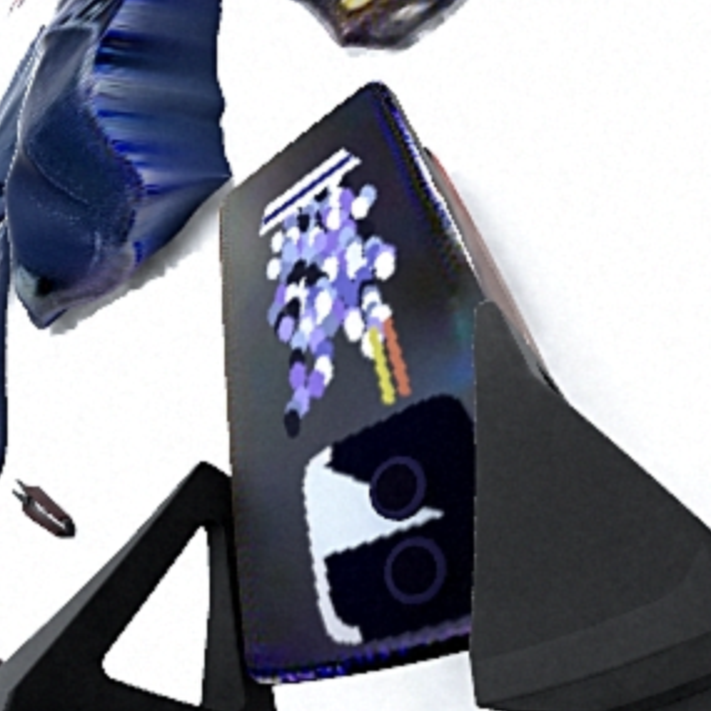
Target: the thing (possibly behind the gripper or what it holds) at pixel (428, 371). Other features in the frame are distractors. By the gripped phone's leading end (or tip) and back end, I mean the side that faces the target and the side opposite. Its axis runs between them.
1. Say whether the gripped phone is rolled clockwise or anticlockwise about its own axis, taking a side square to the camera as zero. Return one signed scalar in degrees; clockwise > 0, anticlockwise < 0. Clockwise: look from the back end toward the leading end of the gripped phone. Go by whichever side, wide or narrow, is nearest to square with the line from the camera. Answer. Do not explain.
35

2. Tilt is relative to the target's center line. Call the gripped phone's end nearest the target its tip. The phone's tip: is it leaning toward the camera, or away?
toward

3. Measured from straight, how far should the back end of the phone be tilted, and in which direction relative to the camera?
9°, toward the camera

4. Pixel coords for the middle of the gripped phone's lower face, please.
(350, 336)

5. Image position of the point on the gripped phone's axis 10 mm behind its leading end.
(326, 321)

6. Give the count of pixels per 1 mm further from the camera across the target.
2.7

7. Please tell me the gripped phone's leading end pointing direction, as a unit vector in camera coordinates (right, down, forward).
[0.66, 0.46, 0.59]

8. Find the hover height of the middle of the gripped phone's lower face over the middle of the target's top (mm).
49.2 mm

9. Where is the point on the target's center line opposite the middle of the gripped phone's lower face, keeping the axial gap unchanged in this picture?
(346, 348)

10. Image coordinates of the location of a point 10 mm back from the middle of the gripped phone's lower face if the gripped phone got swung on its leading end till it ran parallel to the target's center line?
(328, 329)

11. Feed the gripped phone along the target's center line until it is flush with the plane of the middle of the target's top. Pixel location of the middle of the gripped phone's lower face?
(431, 362)
